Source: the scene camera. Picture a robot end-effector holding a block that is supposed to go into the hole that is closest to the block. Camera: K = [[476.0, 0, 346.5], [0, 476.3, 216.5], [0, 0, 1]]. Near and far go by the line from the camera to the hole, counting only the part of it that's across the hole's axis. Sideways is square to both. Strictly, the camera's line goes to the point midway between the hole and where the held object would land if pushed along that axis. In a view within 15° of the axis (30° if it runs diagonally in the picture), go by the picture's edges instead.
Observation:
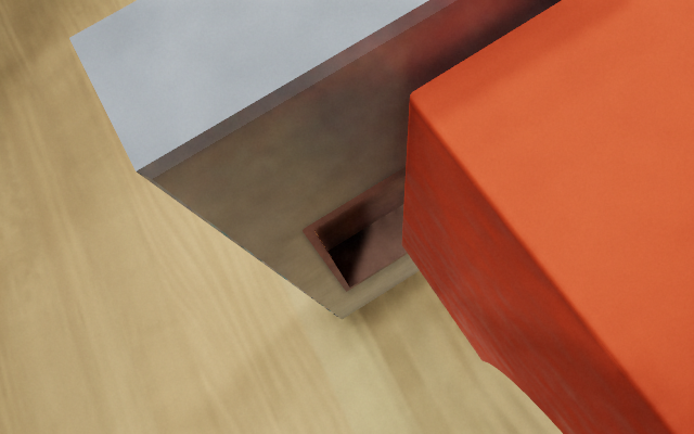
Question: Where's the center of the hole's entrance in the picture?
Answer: (398, 229)
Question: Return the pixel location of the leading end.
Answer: (480, 148)
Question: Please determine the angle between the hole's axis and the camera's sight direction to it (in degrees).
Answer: 78
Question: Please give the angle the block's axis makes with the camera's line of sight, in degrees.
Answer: 76
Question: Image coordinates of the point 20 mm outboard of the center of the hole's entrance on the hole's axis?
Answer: (442, 294)
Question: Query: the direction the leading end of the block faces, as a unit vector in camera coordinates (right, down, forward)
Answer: [-0.53, -0.80, 0.30]
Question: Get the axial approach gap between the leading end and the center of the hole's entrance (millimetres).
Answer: 2
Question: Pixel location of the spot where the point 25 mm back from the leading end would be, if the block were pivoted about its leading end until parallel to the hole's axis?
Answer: (563, 254)
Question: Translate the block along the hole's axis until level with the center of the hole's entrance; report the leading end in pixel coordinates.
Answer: (474, 140)
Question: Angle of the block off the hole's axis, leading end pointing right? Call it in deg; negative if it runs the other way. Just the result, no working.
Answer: -1
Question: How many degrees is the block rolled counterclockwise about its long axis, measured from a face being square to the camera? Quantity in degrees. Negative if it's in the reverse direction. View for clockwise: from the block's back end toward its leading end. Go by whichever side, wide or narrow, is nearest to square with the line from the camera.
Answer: -23
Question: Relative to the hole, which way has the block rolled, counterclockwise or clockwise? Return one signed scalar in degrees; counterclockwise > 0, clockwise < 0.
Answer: 0
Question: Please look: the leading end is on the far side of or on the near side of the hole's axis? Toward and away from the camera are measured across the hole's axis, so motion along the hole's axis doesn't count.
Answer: near side
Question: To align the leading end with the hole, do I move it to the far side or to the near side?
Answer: far side
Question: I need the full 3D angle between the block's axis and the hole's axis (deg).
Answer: 1
